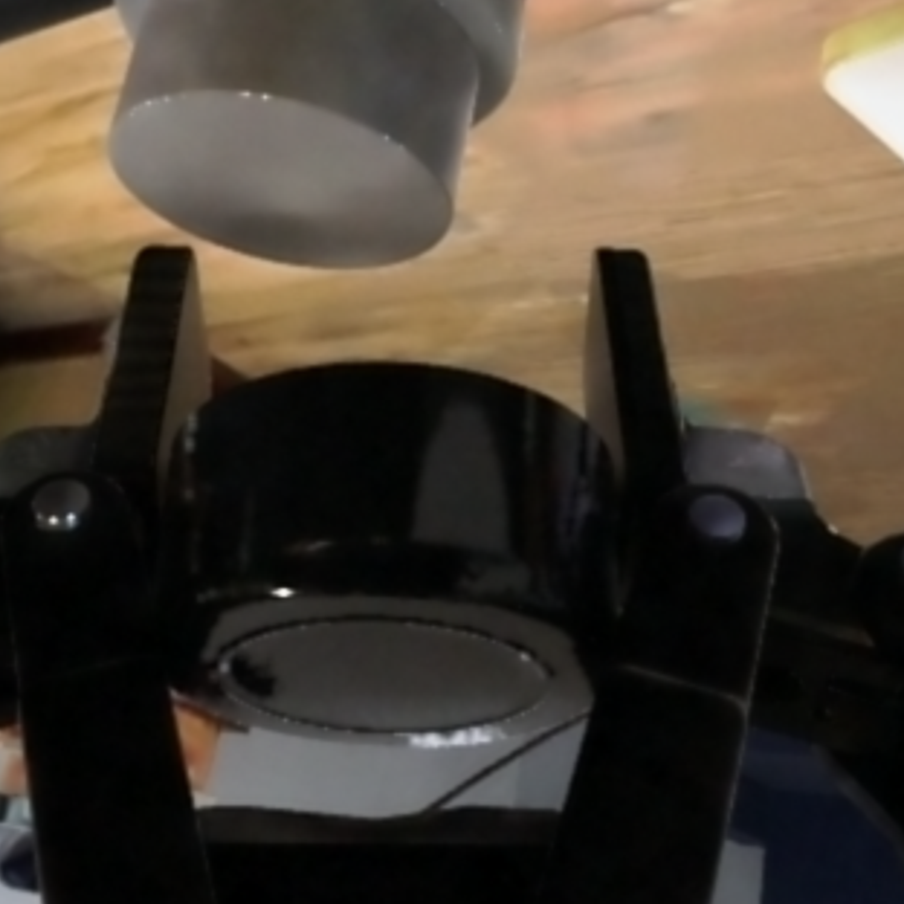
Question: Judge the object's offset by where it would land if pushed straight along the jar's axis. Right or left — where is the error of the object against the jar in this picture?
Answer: Right
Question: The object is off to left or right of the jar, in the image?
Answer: Right
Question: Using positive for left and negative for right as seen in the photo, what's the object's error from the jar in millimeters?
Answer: -18 mm
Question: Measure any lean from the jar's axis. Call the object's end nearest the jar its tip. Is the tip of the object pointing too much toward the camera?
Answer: No
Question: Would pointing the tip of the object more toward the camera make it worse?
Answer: No
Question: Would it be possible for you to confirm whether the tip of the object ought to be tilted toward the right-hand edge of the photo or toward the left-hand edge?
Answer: It ought to be tilted toward the right-hand edge.
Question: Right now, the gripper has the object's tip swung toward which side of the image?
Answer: Left
